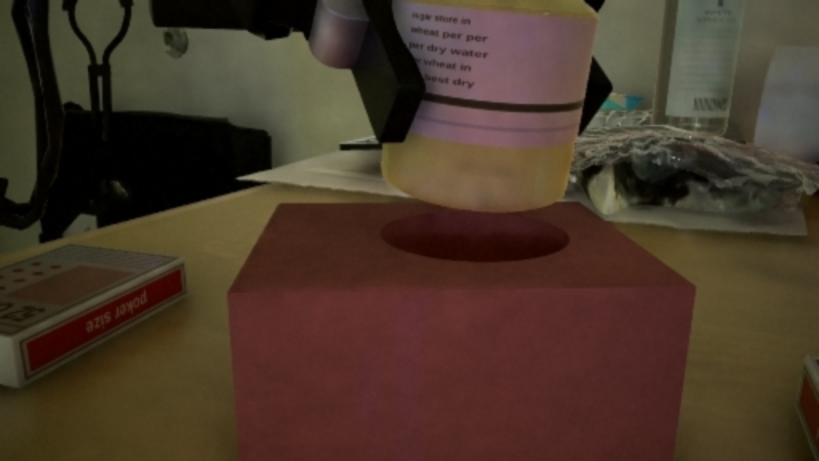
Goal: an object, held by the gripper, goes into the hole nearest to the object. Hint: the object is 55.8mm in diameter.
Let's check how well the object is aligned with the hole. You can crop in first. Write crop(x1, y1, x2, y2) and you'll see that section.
crop(300, 0, 670, 370)
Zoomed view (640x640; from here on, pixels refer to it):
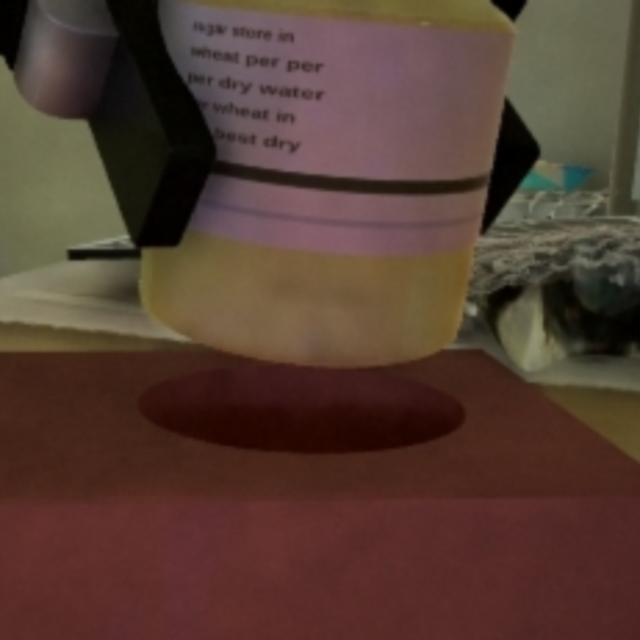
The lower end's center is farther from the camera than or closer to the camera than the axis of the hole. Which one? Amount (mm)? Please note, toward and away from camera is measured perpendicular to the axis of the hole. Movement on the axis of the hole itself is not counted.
closer, 2.3 mm
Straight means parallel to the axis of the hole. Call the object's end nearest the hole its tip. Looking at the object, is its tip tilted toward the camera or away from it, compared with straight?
away
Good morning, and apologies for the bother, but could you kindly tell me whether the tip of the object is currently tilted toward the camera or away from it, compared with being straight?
Away
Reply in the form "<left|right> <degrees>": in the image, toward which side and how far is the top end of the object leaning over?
right 5
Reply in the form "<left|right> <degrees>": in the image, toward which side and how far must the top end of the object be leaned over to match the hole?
left 5
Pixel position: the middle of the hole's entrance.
[299, 403]
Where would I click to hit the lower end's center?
[295, 321]
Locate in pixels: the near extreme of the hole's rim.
[298, 454]
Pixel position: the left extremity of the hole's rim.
[138, 397]
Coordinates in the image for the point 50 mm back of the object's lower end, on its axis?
[333, 19]
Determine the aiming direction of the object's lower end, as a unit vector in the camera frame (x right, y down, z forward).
[-0.09, 0.93, 0.36]
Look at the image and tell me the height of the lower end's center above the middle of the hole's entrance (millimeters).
15.3 mm
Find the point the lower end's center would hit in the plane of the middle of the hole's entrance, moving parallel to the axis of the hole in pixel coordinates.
[293, 406]
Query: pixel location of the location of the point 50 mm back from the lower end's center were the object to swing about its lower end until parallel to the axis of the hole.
[306, 18]
